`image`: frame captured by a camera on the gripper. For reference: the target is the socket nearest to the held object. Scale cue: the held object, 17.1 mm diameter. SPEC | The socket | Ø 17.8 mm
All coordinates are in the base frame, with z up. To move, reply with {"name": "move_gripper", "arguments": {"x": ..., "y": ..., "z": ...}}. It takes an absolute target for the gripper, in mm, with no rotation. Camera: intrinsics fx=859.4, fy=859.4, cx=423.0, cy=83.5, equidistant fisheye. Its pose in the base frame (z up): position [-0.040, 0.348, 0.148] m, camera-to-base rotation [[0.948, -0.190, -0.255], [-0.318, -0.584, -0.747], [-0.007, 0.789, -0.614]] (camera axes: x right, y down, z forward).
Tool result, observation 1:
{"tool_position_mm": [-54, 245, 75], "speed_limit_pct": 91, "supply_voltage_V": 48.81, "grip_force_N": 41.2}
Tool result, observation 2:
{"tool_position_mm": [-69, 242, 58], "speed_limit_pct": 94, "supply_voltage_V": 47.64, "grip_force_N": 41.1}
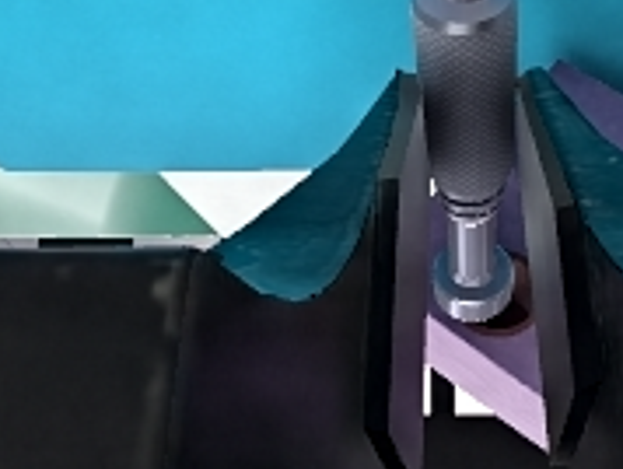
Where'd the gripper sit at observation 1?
[-54, 245, 75]

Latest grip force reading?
41.1 N
